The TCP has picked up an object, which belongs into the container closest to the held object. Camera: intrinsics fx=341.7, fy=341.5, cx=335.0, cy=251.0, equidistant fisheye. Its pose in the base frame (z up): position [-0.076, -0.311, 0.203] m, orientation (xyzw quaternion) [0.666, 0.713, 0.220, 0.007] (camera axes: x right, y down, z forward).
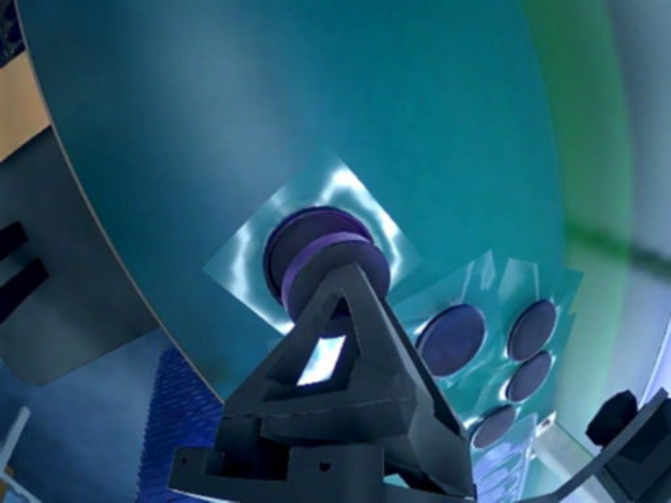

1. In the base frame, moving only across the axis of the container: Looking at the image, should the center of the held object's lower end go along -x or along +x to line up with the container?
-x

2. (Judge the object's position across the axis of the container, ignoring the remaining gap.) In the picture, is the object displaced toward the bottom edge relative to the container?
Yes

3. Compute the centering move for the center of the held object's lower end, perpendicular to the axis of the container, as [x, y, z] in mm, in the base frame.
[-3.8, -2.7, 0.0]

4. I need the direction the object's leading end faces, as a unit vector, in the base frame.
[-0.08, -0.15, -0.99]

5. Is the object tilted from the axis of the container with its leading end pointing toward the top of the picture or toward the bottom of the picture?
up

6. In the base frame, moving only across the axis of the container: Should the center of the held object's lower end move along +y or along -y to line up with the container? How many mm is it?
-y, 2.7 mm

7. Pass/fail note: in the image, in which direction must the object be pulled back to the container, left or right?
Left

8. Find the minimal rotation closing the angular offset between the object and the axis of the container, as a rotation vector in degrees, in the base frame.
[9, -5, 0]

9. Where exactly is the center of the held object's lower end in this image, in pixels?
(332, 282)

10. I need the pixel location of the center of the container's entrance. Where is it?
(322, 266)

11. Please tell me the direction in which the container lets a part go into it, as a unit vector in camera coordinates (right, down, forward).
[-0.28, -0.32, 0.90]

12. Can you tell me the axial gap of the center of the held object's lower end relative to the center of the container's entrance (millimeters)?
11.3 mm

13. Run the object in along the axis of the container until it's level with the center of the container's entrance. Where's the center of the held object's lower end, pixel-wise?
(327, 273)

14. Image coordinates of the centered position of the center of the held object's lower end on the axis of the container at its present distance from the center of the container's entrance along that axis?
(328, 275)
